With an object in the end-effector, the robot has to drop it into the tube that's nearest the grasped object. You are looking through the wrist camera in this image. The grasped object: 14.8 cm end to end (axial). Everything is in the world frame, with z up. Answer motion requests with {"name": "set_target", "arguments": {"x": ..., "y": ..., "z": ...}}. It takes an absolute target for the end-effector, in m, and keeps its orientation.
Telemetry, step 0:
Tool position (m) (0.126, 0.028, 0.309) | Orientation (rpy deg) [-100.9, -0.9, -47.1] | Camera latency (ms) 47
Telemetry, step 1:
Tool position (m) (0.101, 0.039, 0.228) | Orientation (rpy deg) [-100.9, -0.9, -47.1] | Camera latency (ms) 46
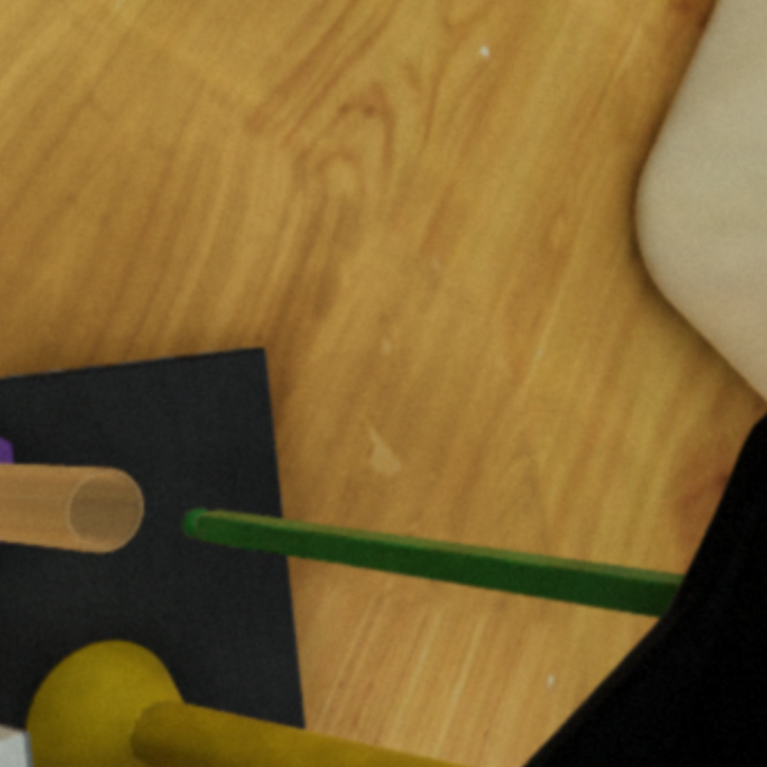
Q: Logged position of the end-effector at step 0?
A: (0.126, 0.028, 0.309)
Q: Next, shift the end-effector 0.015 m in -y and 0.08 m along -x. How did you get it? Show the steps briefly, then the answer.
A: Now at (0.101, 0.039, 0.228)
Move by (-0.080, -0.015, 0.000)
x: 0.101 - 0.080 = 0.021
y: 0.039 - 0.015 = 0.024
z: 0.228 + 0.000 = 0.228
So: {"name": "set_target", "arguments": {"x": 0.021, "y": 0.024, "z": 0.228}}
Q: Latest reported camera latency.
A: 46 ms
